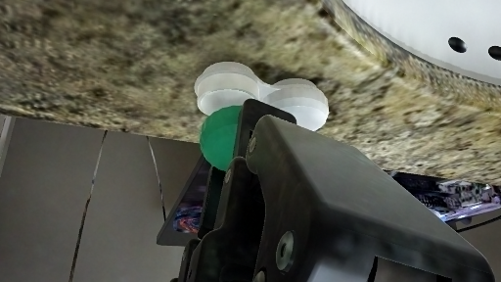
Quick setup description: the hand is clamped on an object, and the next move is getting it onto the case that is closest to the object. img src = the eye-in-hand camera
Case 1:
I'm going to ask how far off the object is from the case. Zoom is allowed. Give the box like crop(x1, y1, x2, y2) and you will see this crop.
crop(150, 30, 320, 200)
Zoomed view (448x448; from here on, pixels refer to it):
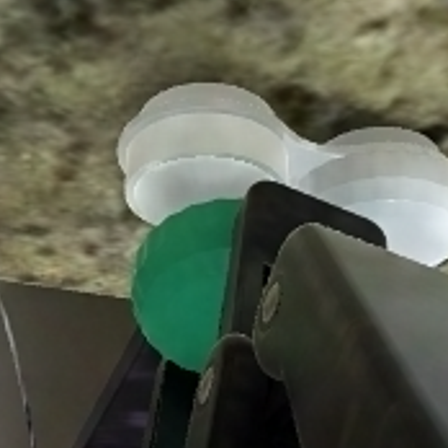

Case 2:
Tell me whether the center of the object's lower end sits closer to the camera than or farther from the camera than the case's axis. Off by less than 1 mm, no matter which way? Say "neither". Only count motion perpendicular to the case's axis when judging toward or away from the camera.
Closer

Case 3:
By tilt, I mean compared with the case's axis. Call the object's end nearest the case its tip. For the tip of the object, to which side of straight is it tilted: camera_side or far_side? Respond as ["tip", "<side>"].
["tip", "far_side"]

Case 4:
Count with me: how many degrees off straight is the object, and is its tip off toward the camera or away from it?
19 degrees, away from the camera.

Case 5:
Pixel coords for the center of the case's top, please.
[207, 197]

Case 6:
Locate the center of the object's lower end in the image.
[235, 274]

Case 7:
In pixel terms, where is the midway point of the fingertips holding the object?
[264, 295]

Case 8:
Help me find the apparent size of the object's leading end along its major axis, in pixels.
206

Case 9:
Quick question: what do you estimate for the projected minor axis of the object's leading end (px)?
147

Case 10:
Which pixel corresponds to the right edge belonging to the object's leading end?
[338, 273]

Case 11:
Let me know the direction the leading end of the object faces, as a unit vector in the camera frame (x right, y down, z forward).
[-0.04, -0.72, 0.70]

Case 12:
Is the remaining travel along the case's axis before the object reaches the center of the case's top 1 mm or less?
No

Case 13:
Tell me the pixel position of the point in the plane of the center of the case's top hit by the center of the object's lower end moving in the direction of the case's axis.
[234, 187]

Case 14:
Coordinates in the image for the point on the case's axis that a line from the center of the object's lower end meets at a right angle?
[206, 283]
